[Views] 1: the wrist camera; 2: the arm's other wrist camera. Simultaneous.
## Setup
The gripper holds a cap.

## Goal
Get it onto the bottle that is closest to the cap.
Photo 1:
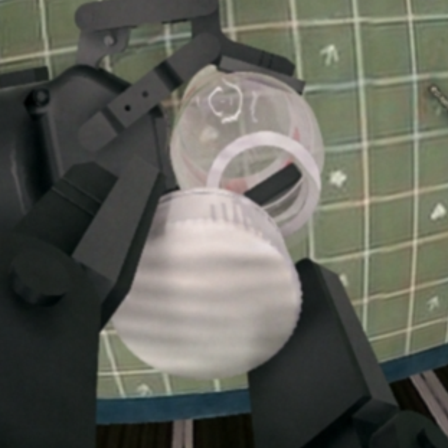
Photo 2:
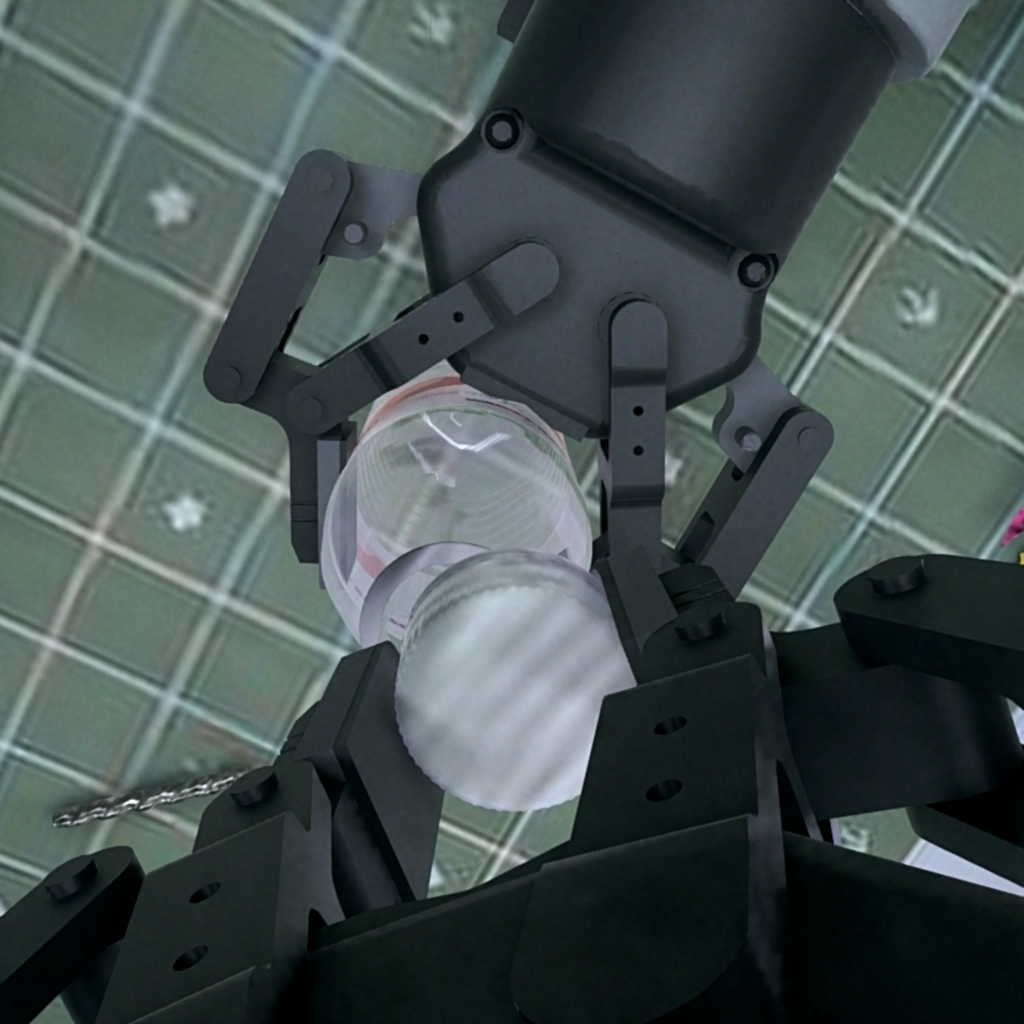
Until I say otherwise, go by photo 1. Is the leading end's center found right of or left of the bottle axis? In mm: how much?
Left, 17.4 mm
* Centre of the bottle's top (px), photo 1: (264, 190)
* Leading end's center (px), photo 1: (203, 265)
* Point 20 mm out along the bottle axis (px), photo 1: (276, 215)
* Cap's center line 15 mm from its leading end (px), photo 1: (204, 308)
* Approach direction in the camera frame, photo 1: [-0.08, -0.16, 0.98]
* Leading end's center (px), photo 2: (514, 654)
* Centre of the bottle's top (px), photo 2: (452, 631)
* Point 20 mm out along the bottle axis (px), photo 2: (449, 679)
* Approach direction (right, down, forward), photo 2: [-0.03, -0.29, 0.96]
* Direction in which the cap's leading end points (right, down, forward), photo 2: [-0.03, -0.28, 0.96]
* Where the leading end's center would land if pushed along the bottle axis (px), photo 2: (507, 553)
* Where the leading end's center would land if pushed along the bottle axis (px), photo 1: (201, 192)
